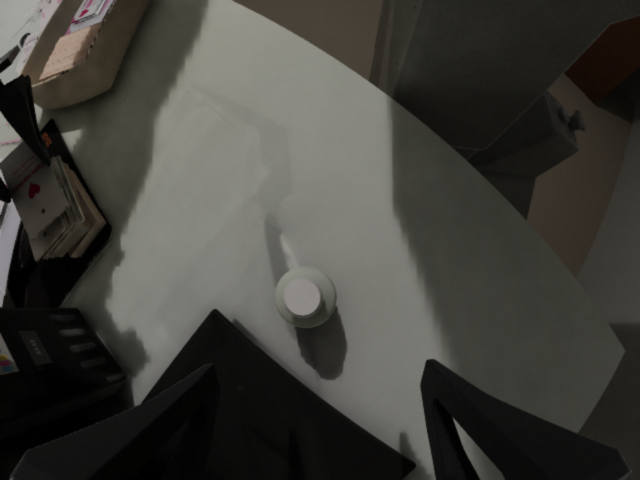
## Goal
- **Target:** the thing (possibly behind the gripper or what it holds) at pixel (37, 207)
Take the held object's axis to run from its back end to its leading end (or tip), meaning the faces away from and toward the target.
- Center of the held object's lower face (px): (31,184)
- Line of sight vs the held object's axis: 37.8°
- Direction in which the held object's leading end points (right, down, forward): [-0.31, 0.12, 0.94]
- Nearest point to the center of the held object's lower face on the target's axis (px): (21,201)
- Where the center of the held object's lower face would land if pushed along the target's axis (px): (47,190)
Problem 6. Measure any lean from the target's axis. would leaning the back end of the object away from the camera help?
yes
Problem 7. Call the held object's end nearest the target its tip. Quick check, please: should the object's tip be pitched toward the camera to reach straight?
Yes
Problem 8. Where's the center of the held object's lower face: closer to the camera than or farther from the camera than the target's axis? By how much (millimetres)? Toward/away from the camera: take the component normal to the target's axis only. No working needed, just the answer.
Closer, 7.8 mm
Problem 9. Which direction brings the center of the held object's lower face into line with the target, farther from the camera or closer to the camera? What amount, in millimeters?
Farther, 7.8 mm
